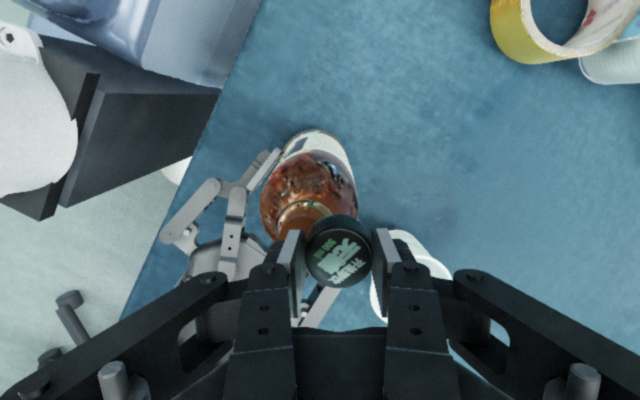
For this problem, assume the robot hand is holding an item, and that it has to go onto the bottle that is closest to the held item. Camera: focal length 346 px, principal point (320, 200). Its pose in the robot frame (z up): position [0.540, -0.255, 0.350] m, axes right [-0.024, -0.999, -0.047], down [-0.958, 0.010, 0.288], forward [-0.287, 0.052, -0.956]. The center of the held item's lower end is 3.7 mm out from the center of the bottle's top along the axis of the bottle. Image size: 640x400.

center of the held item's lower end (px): (338, 243)
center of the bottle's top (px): (303, 240)
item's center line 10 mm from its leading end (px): (338, 252)
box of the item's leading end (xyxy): [306, 213, 369, 272]
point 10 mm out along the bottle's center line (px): (301, 249)
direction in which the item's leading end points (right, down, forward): [0.05, -0.29, 0.96]
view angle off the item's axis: 24 deg
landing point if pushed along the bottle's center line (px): (338, 240)
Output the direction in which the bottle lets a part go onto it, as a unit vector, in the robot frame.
[0.00, 0.00, -1.00]
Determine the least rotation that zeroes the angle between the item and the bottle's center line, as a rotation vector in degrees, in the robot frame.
[0, 0, 0]
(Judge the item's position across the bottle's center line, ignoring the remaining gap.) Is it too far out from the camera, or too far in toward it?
Too far in toward the camera, 1.9 mm.
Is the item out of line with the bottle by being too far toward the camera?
Yes
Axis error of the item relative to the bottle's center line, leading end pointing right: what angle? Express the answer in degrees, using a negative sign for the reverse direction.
0
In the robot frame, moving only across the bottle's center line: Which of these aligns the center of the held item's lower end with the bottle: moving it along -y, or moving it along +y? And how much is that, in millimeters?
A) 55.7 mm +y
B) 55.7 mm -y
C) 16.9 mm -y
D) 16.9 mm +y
D
